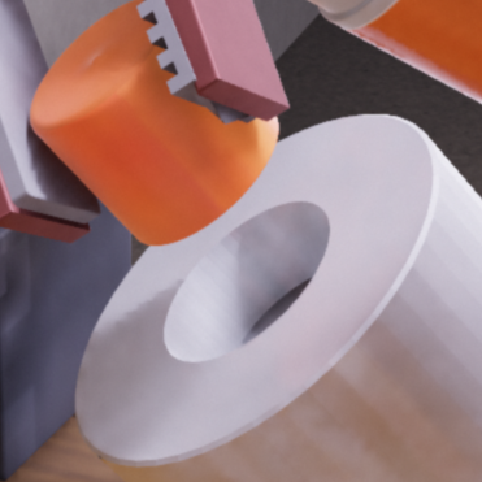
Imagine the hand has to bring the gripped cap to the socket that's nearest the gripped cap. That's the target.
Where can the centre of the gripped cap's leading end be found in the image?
(204, 175)

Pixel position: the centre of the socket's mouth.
(244, 280)

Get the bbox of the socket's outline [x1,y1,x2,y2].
[164, 201, 329, 362]

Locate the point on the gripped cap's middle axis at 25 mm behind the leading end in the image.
(95, 58)

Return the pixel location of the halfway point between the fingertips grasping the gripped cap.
(139, 160)

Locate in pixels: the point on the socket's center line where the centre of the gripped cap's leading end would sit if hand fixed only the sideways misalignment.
(173, 205)

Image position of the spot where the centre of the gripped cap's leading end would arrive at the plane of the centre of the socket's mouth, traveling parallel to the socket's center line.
(275, 251)

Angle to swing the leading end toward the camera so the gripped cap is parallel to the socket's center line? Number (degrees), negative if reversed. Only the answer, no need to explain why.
+1.5

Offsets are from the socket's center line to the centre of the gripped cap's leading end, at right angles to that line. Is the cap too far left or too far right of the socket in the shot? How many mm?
Right, 6.4 mm

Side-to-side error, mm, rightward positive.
6.4 mm
